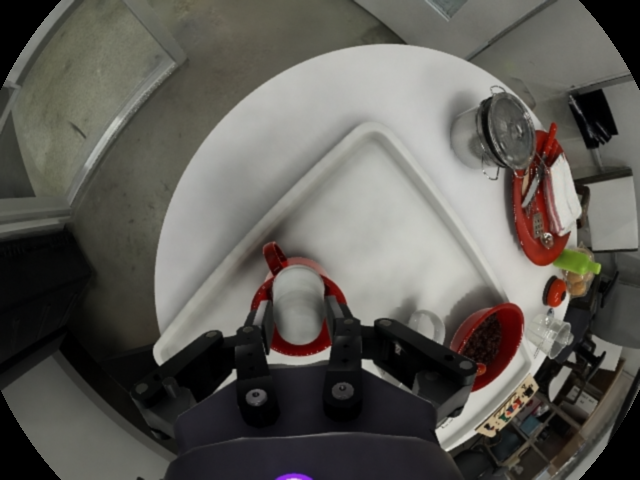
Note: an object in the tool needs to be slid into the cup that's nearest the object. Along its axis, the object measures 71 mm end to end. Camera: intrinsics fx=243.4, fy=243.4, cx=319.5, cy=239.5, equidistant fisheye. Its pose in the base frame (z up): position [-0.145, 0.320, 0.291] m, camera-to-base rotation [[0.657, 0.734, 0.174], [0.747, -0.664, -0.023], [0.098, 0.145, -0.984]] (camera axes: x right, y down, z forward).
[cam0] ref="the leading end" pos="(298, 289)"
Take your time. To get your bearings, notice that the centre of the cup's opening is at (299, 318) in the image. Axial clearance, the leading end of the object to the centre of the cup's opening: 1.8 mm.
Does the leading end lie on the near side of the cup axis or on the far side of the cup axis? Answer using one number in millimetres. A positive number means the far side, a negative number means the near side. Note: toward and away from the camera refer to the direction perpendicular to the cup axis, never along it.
-30
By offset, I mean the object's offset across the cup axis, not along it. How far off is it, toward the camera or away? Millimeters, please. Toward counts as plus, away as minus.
+30 mm
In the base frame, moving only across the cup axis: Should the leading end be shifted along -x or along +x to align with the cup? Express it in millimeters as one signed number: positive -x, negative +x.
-22
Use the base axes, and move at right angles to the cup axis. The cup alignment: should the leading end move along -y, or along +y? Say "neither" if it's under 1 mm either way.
-y
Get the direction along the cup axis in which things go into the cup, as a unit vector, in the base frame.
[0.00, 0.00, -1.00]
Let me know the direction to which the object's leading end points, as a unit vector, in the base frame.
[0.00, 0.01, -1.00]
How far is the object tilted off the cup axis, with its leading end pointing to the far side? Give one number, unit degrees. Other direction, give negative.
-0.3
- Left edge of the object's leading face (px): (272, 289)
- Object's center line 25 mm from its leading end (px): (298, 300)
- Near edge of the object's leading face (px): (297, 264)
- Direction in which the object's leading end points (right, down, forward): [-0.09, -0.15, 0.98]
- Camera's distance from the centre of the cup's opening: 22.9 cm
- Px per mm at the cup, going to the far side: 1.0
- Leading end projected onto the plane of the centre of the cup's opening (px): (298, 288)
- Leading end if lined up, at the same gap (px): (299, 319)
